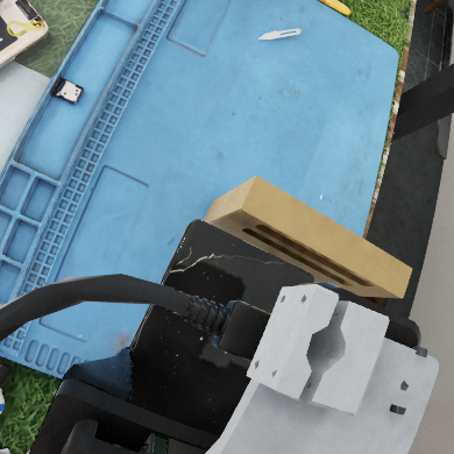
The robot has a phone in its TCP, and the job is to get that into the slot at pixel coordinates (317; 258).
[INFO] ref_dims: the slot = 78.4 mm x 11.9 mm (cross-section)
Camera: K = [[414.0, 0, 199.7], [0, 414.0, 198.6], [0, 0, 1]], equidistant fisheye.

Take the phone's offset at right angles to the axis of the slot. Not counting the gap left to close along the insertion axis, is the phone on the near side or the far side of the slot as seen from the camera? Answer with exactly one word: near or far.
near
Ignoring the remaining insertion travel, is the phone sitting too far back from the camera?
No.
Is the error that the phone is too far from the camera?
No
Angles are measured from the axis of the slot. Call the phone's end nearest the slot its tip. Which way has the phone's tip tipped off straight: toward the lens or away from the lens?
Toward the lens, by 4°.
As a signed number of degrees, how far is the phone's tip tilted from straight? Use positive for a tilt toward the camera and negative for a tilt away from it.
+4°
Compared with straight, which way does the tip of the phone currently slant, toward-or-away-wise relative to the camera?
Toward the camera
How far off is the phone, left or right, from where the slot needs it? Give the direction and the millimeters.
32 mm left
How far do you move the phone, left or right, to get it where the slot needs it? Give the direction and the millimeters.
32 mm right
